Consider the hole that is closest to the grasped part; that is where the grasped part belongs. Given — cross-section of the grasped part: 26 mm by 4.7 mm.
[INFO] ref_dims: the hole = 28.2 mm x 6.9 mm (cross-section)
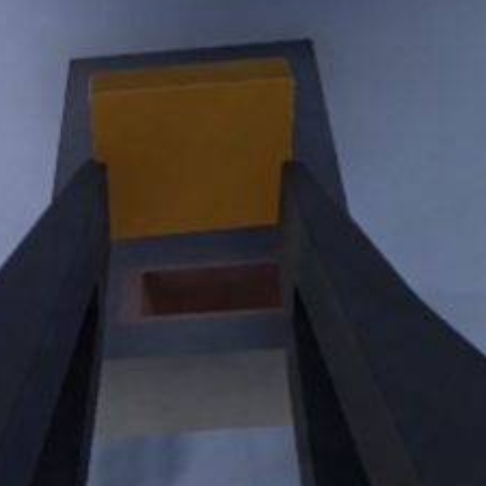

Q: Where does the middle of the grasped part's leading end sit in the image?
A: (193, 218)

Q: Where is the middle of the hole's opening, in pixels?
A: (229, 287)

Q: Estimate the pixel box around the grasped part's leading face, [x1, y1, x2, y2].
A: [102, 196, 287, 241]

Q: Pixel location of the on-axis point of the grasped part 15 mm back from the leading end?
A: (192, 139)

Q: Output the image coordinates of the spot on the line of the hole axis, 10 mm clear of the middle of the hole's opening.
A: (225, 255)

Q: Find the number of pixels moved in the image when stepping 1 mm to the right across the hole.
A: 6.3

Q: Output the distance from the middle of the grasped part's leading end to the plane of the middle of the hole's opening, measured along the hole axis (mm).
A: 21

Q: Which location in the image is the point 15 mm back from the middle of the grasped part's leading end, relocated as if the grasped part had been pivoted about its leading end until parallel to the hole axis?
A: (183, 155)

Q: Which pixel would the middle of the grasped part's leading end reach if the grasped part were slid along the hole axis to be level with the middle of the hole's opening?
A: (206, 291)

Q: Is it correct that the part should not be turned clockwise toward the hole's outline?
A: No

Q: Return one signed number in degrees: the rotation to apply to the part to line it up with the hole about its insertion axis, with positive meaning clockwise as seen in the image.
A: 5

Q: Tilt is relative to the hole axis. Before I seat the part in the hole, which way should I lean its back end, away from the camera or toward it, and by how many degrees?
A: Toward the camera, by 9 degrees.

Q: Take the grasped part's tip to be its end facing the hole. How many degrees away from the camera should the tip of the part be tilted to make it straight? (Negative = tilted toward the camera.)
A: 9°

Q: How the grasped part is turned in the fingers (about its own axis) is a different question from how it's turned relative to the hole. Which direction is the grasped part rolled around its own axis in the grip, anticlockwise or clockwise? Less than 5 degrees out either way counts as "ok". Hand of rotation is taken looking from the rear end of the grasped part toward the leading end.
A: anticlockwise

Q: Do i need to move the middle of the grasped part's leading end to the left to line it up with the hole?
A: no

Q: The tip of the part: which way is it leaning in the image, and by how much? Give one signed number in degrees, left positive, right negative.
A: 6°

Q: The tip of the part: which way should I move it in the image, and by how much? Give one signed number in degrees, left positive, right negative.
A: -6°
